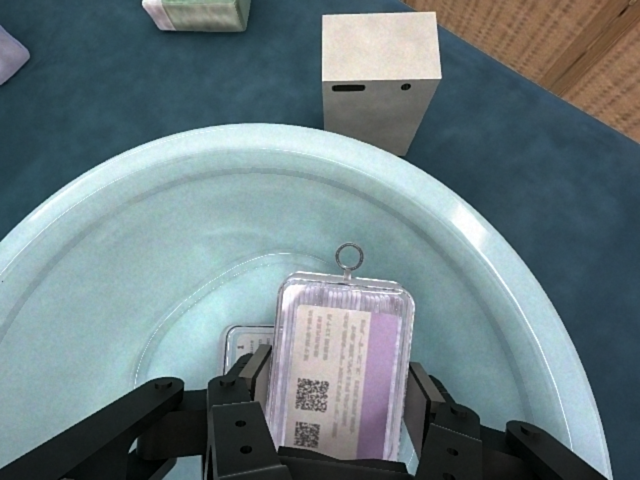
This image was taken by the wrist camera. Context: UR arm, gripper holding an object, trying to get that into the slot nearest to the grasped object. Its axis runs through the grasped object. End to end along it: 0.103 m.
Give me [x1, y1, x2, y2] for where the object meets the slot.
[200, 0, 590, 390]
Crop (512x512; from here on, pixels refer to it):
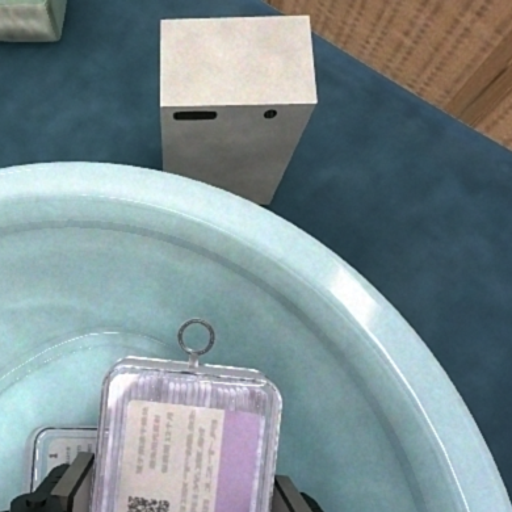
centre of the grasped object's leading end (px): (197, 318)
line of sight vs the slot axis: 51°

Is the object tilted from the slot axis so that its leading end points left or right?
right

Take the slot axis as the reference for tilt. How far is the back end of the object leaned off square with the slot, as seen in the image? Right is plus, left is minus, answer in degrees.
-7°
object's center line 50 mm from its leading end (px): (182, 466)
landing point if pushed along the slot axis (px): (195, 116)
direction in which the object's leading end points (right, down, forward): [0.10, -0.99, -0.02]

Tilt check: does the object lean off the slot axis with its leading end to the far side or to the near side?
near side

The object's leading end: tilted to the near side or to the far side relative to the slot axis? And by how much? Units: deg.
near side, 14°
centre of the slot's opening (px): (195, 115)

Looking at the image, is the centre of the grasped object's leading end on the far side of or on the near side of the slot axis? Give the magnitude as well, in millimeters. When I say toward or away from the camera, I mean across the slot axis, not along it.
far side, 0.7 mm
